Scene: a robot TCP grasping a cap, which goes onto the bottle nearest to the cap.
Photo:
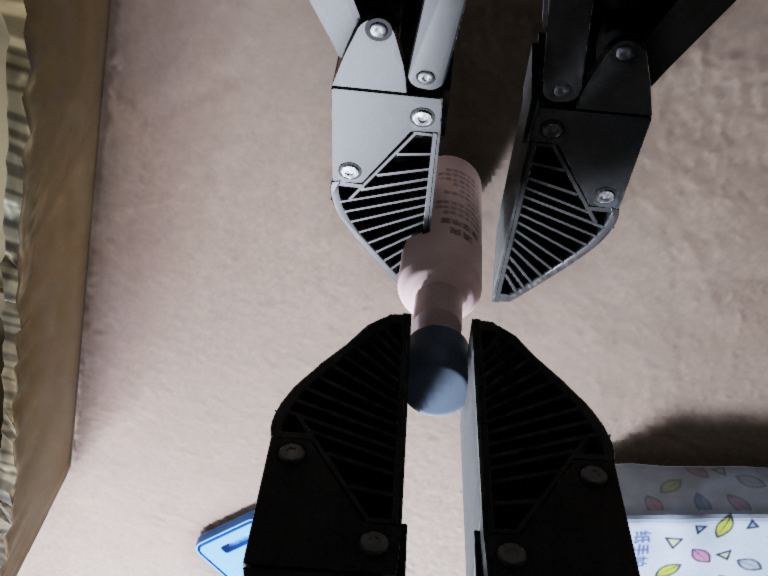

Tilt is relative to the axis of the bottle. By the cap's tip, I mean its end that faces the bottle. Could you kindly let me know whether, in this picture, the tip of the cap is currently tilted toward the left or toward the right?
The tip is tilted toward the left.
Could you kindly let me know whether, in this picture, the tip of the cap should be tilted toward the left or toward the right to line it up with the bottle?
The tip should be tilted toward the right.
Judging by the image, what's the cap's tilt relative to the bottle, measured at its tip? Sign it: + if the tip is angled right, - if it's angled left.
-2°
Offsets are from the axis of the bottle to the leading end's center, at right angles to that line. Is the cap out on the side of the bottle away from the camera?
Yes
